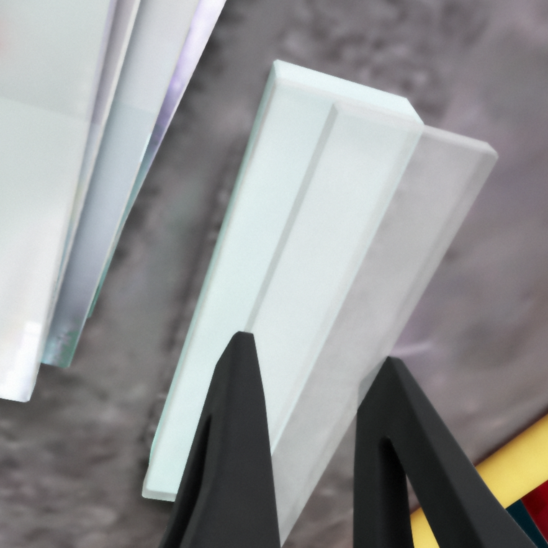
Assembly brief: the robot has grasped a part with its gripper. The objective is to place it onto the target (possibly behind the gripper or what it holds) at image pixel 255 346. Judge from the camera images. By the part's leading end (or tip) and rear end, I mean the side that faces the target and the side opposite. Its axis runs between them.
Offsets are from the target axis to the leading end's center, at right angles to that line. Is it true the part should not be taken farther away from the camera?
No
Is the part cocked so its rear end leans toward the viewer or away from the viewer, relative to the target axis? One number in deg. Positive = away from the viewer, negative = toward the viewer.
0.8
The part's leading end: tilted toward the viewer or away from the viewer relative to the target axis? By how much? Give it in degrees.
0.8° toward
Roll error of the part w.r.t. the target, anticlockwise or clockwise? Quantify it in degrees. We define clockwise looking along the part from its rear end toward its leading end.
0.7° clockwise
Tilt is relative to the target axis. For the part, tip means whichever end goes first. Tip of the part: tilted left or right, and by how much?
Left by 3.3°
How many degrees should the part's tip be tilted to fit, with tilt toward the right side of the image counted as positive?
3.3°
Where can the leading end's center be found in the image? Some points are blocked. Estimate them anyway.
[296, 373]
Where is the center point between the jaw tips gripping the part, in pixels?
[309, 357]
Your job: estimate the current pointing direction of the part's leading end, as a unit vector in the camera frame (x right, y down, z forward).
[-0.13, -0.54, 0.83]
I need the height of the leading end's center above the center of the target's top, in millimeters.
10.5
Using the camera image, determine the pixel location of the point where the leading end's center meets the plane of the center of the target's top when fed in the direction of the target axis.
[292, 339]
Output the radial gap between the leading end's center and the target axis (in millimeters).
8.3
